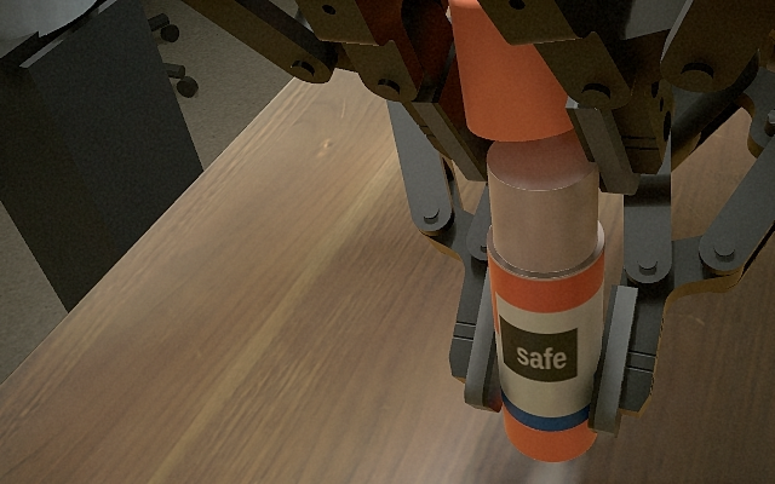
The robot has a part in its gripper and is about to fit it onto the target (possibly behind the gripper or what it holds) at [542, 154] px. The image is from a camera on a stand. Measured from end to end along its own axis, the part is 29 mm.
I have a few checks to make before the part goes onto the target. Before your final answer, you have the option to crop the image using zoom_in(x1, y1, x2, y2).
zoom_in(420, 20, 640, 240)
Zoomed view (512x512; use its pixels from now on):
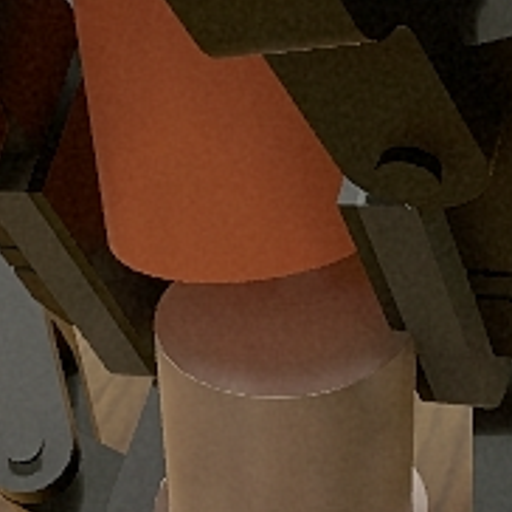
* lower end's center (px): [253, 218]
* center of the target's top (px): [283, 313]
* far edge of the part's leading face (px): [253, 163]
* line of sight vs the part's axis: 67°
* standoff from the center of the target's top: 6 mm
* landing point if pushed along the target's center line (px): [255, 275]
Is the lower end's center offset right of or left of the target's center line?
left
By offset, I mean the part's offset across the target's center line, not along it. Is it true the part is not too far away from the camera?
No
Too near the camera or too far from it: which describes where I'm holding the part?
Too far from it.
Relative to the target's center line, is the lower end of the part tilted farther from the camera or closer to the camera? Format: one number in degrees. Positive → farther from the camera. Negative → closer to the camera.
-11
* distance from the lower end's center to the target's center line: 7 mm
